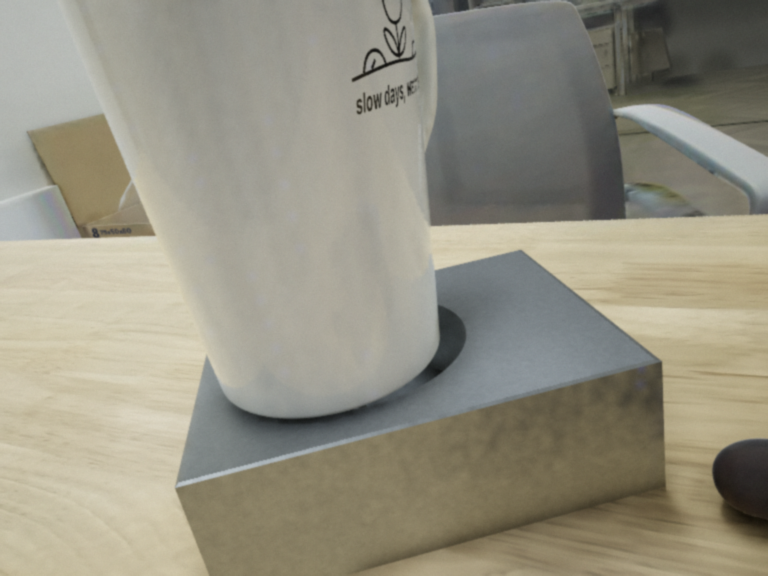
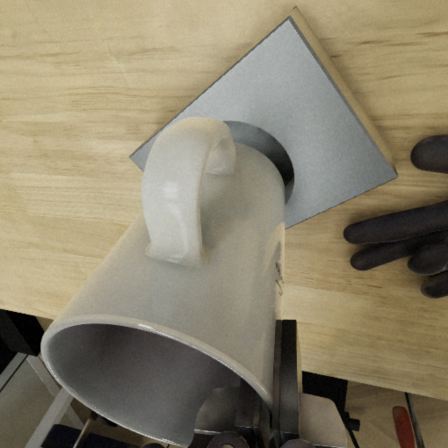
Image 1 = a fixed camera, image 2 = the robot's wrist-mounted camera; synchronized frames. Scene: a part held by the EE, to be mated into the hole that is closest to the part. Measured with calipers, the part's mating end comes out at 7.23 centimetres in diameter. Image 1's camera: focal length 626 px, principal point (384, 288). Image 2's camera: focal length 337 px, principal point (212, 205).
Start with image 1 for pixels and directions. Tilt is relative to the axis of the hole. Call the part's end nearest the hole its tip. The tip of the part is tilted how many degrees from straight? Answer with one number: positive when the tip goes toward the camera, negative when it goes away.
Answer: -1.8°

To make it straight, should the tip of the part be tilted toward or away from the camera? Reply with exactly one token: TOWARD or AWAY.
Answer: TOWARD

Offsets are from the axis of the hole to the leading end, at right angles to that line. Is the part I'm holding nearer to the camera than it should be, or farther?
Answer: It's nearer than it should be.

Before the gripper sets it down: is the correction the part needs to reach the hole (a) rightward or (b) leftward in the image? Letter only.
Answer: a

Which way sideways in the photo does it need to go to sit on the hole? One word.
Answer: right
